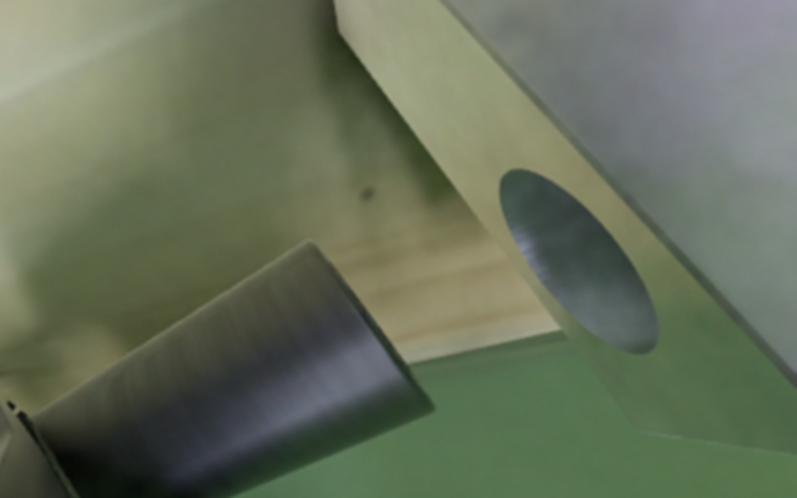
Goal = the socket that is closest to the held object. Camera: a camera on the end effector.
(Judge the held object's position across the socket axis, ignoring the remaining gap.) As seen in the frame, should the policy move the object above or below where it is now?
Below

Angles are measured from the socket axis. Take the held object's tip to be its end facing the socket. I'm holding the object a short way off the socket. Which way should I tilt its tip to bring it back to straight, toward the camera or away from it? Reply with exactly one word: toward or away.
away

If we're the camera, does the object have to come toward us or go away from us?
away from us

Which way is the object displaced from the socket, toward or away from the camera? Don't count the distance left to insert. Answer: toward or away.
toward

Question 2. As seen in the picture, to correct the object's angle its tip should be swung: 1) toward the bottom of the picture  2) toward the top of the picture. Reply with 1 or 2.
1

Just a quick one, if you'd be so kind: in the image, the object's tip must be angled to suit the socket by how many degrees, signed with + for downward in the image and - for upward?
+6.7°
